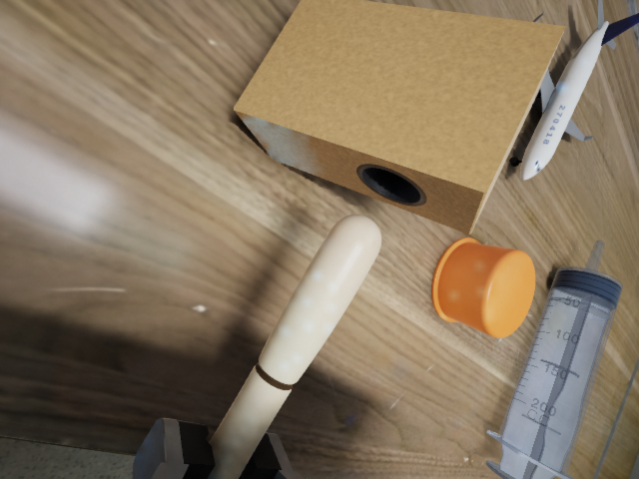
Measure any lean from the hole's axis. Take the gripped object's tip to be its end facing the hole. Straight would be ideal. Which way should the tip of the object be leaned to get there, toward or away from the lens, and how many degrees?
Away from the lens, 8°
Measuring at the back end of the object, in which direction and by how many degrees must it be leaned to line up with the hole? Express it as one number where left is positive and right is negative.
-3°
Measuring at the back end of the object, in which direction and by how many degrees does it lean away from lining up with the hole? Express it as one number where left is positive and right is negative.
+3°
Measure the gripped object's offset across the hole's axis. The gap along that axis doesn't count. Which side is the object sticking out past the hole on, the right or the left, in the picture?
left
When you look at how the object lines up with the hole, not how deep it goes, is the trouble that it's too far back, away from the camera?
No
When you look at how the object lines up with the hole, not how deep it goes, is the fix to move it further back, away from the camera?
Yes
